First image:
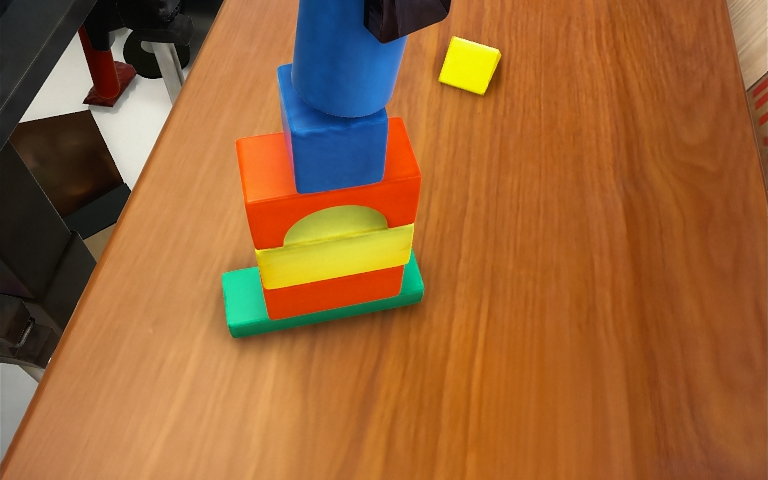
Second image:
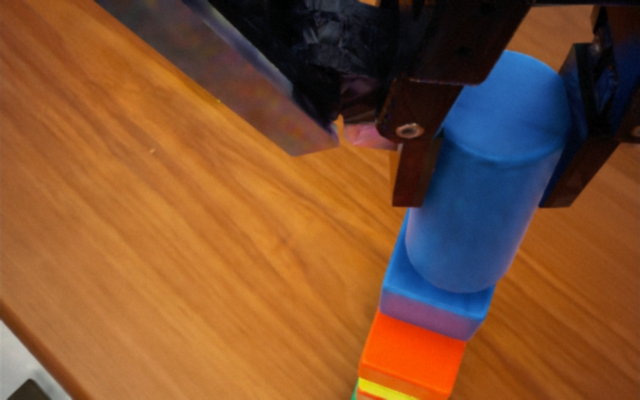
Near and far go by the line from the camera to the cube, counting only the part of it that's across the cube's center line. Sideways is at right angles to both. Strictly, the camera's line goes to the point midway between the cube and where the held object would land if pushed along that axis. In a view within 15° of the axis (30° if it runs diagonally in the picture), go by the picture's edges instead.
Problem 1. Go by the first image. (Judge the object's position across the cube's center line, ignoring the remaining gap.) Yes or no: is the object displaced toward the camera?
Yes
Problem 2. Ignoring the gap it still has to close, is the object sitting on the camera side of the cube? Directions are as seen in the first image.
Yes
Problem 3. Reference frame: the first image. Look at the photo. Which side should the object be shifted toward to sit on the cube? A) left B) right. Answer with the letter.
A
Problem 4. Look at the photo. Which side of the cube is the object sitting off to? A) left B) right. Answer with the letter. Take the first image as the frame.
B
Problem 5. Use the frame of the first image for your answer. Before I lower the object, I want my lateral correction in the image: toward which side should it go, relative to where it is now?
The left.
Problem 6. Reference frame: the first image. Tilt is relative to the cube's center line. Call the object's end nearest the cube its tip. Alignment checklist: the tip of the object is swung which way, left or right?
left
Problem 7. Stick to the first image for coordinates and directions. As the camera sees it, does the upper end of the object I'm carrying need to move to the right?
No
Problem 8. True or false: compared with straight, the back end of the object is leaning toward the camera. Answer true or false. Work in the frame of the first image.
false
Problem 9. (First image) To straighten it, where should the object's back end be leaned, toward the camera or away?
It should be leaned toward the camera.
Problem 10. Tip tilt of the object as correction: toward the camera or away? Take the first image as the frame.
As correction, the tip should be tilted 4° away from the camera.
